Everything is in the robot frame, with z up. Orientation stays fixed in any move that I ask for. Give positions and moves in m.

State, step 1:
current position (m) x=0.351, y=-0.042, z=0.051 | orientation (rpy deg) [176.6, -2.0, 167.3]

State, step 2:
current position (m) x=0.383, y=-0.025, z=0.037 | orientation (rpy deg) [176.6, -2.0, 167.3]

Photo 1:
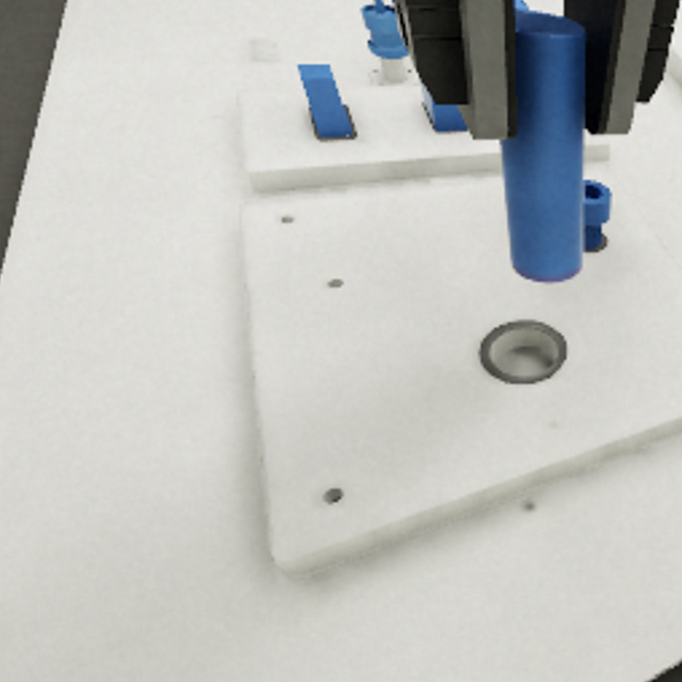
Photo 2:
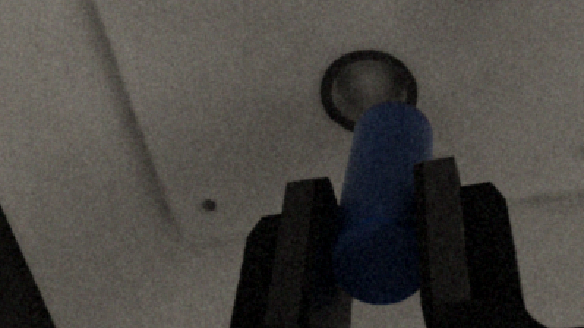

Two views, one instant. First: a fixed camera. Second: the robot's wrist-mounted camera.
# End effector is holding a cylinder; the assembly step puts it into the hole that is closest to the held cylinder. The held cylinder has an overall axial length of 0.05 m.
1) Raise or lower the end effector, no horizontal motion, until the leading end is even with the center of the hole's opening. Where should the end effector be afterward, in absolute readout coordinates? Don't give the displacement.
x=0.383, y=-0.025, z=0.012
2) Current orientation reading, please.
[176.6, -2.0, 167.3]
